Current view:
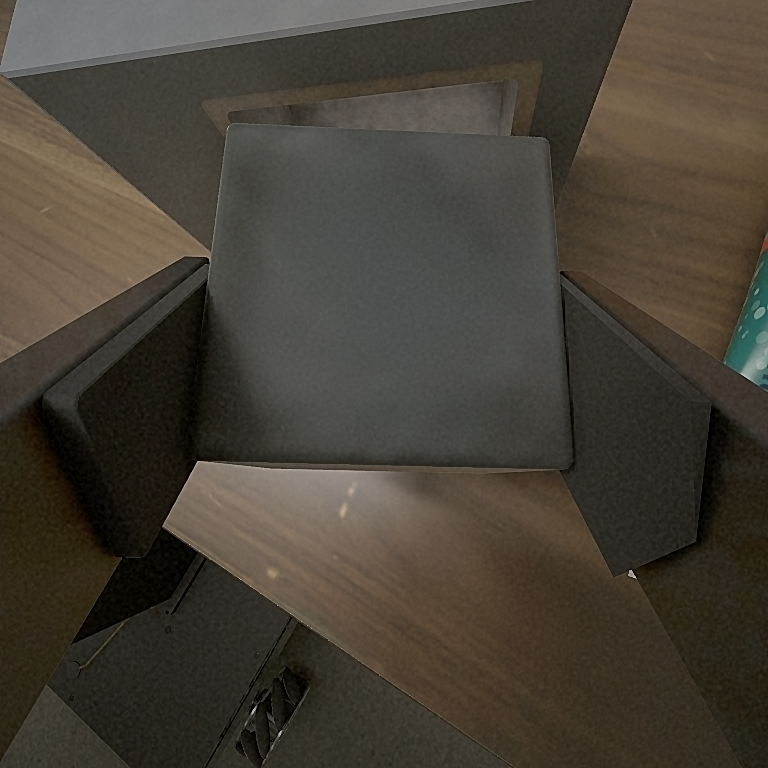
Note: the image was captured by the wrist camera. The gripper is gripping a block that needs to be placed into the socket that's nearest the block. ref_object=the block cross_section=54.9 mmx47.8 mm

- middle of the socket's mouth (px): [384, 182]
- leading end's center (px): [385, 214]
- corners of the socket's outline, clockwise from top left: [223, 112], [519, 77], [495, 231], [310, 240]
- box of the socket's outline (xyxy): [223, 77, 519, 240]
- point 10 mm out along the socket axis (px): [383, 219]
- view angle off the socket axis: 54°
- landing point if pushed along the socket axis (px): [387, 163]
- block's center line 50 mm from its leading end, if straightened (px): [373, 438]
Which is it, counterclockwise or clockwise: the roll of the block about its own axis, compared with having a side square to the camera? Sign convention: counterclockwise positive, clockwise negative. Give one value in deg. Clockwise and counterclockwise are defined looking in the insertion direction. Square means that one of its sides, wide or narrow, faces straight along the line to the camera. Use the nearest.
-1
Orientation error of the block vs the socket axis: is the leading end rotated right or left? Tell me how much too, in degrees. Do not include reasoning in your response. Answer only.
left, 1°
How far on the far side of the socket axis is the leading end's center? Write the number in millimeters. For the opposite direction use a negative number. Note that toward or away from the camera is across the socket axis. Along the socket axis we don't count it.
-6.7
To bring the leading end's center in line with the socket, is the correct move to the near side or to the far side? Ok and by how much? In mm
far side, 6.7 mm
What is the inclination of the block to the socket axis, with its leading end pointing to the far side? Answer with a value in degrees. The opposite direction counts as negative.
3
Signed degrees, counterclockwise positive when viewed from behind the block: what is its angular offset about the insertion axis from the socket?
-12
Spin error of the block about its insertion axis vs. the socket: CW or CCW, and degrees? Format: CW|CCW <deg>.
CW 12
